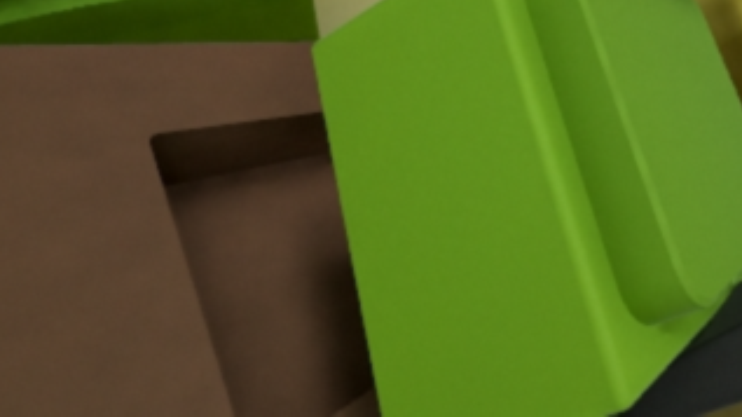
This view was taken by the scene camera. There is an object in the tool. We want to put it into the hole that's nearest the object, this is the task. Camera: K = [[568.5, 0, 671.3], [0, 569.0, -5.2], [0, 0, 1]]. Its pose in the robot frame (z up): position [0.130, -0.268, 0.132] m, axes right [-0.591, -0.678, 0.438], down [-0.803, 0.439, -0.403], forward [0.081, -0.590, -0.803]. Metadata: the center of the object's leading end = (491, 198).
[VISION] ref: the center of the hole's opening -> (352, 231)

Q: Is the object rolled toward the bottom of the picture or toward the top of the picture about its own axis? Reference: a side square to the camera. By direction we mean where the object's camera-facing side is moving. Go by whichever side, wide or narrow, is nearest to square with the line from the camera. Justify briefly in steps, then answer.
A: Across its leading end, its midline runs from (452, 52) to (538, 370)
Square to the camera, that would run from (438, 52) to (550, 360)
So it's rolled about 7° toward the top of the picture
Final answer: up
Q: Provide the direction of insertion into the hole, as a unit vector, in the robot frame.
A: [0.00, 0.61, -0.79]
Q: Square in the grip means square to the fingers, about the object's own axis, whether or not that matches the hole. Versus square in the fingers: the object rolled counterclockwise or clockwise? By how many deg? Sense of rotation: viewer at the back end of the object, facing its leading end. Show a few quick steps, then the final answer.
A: Across its leading end, its midline runs from (452, 52) to (538, 370)
Square in the fingers, that would run from (440, 52) to (549, 361)
So it's rolled about 6° clockwise
Final answer: 6 degrees clockwise
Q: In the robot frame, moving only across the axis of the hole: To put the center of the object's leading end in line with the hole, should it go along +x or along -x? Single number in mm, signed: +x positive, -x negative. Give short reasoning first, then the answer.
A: Move toward the bottom of the picture ≈ -6.2 mm, along [-1.00, -0.03, -0.03]
Move to the far side ≈ 4.7 mm, along [0.04, -0.79, -0.61]
x: -6.2 × -1.0 + 4.7 × 0.04 = 6.4 mm
Final answer: 6.4
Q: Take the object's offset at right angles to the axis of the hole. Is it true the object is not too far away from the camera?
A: Yes
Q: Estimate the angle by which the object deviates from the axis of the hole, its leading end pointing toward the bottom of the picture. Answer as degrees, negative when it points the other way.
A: -9
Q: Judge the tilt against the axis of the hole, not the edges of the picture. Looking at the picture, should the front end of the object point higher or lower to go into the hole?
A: lower
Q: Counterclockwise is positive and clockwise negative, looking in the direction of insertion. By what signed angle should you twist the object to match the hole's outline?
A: +5°
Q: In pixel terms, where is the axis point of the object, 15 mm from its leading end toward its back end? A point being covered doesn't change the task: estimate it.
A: (614, 142)
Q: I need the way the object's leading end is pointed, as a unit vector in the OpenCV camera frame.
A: [-0.84, 0.45, 0.30]
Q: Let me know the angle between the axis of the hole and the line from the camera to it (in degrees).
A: 39
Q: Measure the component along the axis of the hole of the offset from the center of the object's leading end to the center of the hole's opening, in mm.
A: 23.1
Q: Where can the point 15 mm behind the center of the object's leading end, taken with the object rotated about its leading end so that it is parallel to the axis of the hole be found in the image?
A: (601, 118)
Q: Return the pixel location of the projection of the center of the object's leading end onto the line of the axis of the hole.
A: (482, 130)
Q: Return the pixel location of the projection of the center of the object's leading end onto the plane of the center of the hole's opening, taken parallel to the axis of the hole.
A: (351, 300)
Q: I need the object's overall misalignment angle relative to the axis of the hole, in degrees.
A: 9
